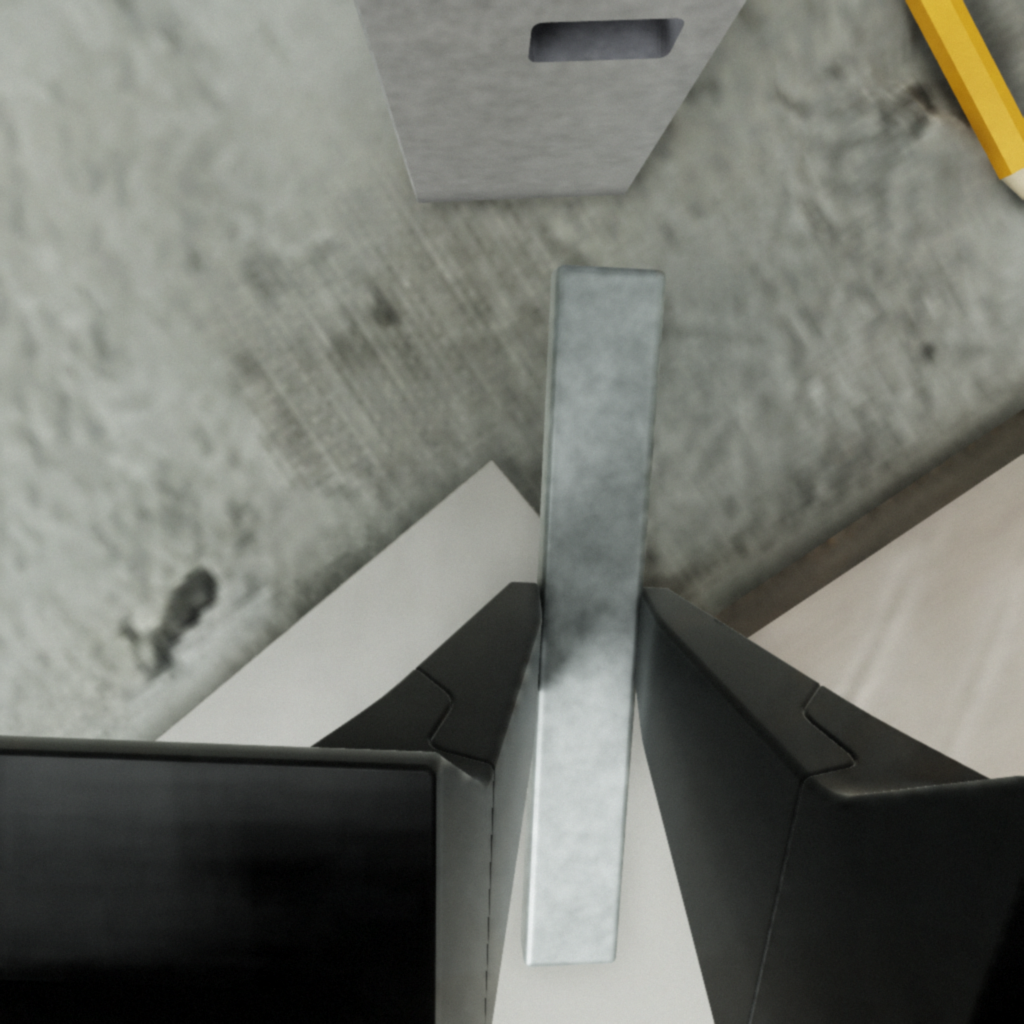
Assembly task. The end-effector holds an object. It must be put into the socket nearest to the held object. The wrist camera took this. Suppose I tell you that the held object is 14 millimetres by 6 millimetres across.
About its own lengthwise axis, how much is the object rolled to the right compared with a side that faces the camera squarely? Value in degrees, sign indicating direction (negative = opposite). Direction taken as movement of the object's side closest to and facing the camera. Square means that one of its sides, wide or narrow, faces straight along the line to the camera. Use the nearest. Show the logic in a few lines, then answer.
Across its leading end, its midline runs from x=553, y=266 to x=661, y=271
Square to the camera, that would run from x=553, y=267 to x=663, y=270
So it's rolled about 13° to the right
Answer: 13
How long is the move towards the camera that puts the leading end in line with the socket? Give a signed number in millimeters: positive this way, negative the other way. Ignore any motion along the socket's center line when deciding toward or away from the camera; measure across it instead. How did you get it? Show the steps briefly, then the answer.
Leading end at x=608, y=268, socket at x=603, y=41
Gap along the axis ≈ 28.1 mm
Pushed straight in, it lands at x=601, y=33
Its miss has a component of 8.1 px nearer to the camera
Scale that way ≈ 3.77 px/mm
Offset = 8.1 / 3.77 = 2.1 mm
Answer: -2.1
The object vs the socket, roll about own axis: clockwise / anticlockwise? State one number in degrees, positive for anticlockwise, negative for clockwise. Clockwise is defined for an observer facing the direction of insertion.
-4
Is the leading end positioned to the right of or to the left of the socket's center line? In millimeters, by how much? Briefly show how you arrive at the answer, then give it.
Leading end at x=608, y=268, socket at x=603, y=41
Gap along the axis ≈ 28.1 mm
Pushed straight in, it lands at x=601, y=33
Its miss has a component of 2.2 px to the left
Scale that way ≈ 8.14 px/mm
Offset = 2.2 / 8.14 = 0.3 mm
Answer: left, 0.3 mm
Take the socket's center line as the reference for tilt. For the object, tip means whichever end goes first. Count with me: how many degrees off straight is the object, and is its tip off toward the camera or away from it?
4 degrees, toward the camera.
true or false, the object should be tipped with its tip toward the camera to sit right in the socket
false
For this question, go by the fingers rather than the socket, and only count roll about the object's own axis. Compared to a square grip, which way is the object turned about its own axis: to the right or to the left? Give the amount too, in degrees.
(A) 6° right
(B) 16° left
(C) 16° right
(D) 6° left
A
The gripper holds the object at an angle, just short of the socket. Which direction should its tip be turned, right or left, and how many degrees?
Left, 5 degrees
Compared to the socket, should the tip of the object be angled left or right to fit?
Left.
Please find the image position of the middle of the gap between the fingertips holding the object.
x=574, y=620
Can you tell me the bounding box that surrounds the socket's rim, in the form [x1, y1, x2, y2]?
[527, 17, 687, 62]
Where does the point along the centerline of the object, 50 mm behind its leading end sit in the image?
x=586, y=641
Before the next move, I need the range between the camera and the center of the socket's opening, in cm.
11.6 cm
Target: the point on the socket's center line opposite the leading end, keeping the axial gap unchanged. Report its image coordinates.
x=610, y=271
